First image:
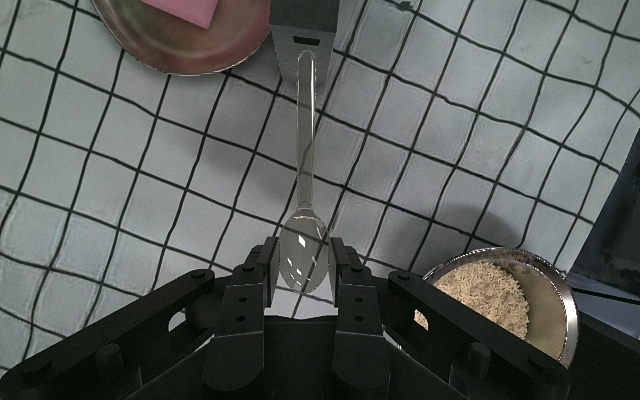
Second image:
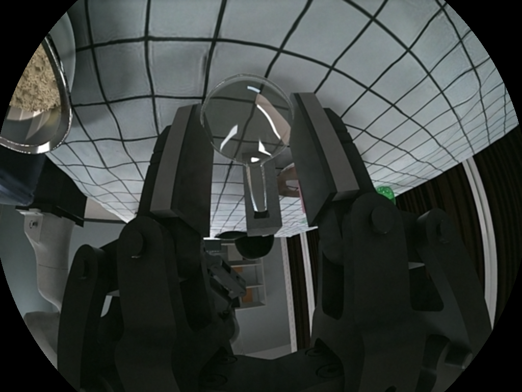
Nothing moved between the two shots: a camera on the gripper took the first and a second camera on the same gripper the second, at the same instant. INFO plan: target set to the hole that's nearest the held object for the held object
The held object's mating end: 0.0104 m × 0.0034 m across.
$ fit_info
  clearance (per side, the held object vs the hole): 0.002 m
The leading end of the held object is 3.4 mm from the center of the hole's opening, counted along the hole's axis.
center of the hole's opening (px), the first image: [306, 41]
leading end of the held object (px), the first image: [306, 50]
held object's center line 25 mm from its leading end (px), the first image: [306, 99]
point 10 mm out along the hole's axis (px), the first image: [304, 61]
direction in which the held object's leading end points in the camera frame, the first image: [0.02, -0.99, -0.11]
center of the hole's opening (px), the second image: [261, 214]
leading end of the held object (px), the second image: [260, 210]
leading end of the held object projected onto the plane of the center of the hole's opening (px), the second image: [260, 211]
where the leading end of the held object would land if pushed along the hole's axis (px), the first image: [307, 44]
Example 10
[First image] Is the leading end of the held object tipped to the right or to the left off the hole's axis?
left
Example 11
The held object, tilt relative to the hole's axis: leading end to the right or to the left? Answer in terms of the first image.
left
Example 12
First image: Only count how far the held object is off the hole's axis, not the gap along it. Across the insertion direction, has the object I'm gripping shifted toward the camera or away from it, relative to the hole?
It has shifted away from the camera.
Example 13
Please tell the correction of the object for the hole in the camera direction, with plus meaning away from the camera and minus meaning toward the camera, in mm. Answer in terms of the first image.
-3 mm
